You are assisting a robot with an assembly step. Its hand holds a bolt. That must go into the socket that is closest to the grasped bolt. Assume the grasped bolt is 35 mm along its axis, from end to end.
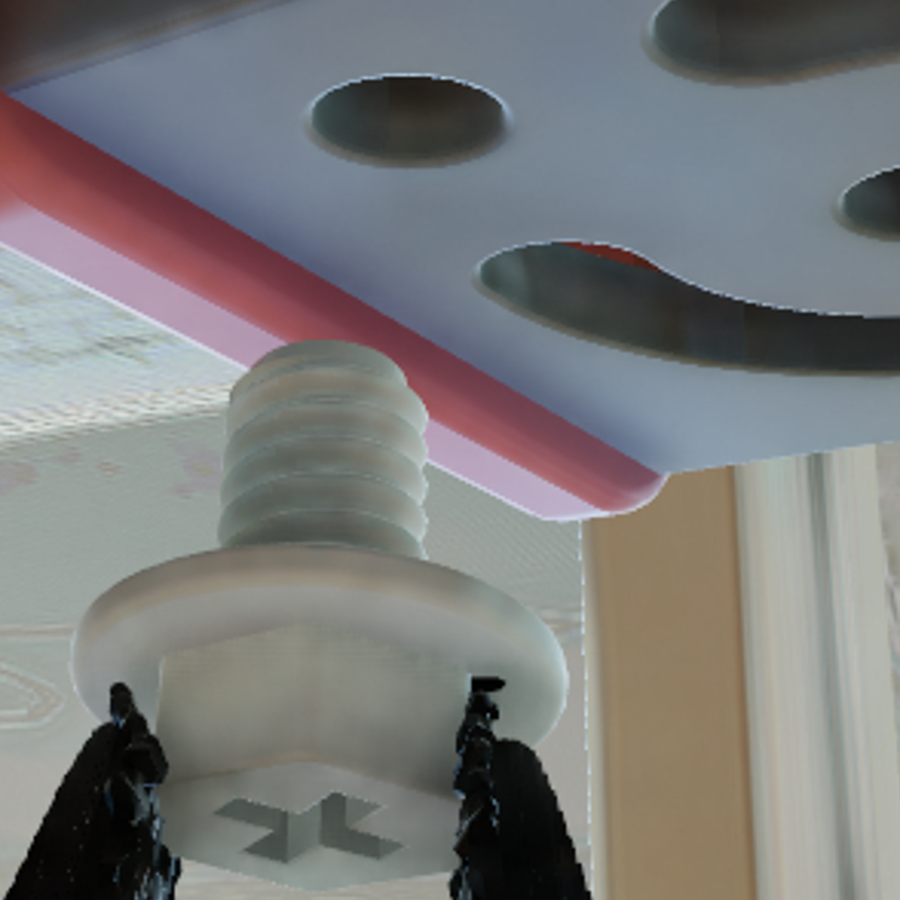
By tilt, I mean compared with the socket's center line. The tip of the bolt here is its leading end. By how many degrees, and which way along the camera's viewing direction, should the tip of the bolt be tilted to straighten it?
15° toward the camera

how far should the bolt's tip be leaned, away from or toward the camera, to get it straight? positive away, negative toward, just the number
-15°

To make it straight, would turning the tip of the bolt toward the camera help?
Yes

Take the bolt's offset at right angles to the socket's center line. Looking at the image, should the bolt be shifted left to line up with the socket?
No

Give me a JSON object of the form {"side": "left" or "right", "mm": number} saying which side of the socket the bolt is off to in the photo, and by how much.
{"side": "left", "mm": 6.3}

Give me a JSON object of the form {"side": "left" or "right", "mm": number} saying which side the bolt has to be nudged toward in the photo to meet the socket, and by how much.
{"side": "right", "mm": 6.3}

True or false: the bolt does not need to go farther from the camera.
False

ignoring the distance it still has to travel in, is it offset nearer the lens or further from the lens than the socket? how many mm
nearer the lens, 2.3 mm
